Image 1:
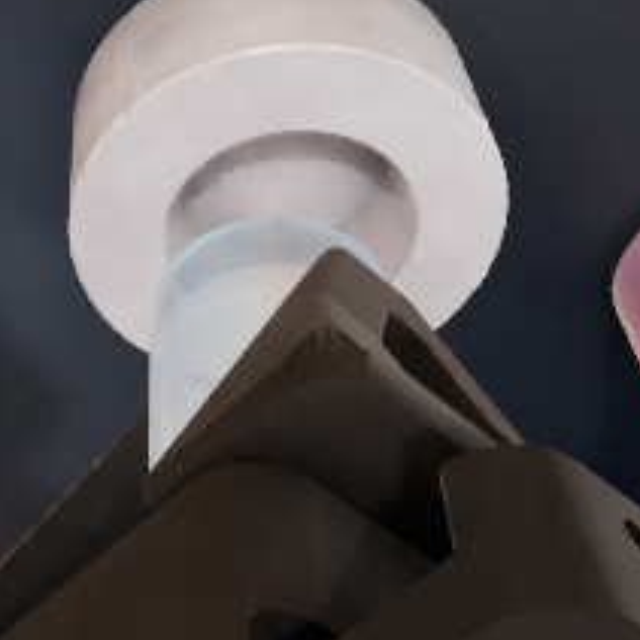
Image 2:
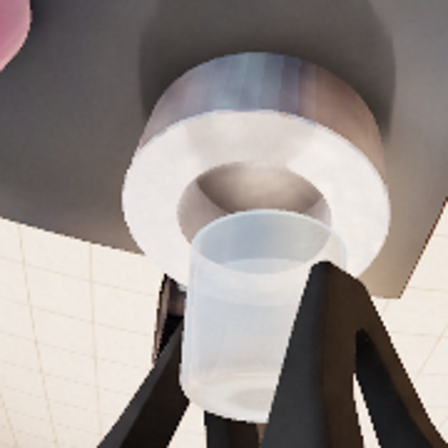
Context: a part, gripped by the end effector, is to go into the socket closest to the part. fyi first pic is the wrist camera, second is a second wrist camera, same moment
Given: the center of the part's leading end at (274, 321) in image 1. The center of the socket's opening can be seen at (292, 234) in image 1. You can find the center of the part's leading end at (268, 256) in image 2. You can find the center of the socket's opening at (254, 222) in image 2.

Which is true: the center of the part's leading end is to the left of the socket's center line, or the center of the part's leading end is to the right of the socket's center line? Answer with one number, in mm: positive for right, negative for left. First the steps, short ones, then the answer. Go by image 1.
Leading end at (274, 321), socket at (292, 234)
Gap along the axis ≈ 14.6 mm
Pushed straight in, it lands at (264, 255)
Its miss has a component of 31.1 px left
Scale that way ≈ 6.62 px/mm
Offset = 31.1 / 6.62 = 4.7 mm
So: -4.7
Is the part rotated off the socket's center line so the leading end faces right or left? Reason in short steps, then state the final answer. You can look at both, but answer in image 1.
Leading end at (274, 321)
10 mm back along its center line: (276, 362)
If it were straight, that would be at (281, 371)
The difference has a component of 3.4 px left
At about 7.31 px/mm, that's 3.4 / 7.31 = 0.5 mm
Its rear end leans asin(0.5 / 10) = 3° that way, so its leading end points right
So: right
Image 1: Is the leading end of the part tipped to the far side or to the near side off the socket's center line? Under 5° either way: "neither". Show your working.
If it were straight, the part would be seen about 44° from end-on
It's seen about 34° from end-on
Its rear end leans 44 - 34 = 10° to the near side, so its leading end points to the far side
So: far side
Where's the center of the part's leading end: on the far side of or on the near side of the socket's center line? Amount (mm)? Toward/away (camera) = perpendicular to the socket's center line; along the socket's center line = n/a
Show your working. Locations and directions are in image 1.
Image 1: leading end at (274, 321), socket at (292, 234)
Image 2: leading end at (268, 256), socket at (254, 222)
Let g be the gap along the axis, d the offset away from image 1's camera, and s the offset to the right in image 1
s ≈ -4.7 mm
In image 1 it looks 11.9 mm out along the axis: 0.65 g + 0.76 d + 0.01 s = 11.9
In image 2 it looks 7.3 mm out along the axis: 0.69 g - 0.72 d + 0.09 s = 7.3
Solving: g = 14.6 mm, d = 3.2 mm
So: far side, 3.2 mm
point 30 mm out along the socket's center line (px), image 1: (318, 378)
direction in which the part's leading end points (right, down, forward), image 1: [-0.11, -0.34, 0.94]
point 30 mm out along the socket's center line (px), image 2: (241, 316)
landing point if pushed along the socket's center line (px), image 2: (272, 213)
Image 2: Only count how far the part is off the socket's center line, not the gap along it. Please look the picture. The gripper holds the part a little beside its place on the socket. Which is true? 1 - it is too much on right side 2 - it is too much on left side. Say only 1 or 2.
1
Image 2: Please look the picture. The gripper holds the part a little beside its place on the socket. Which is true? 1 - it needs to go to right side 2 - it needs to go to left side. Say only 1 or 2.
2
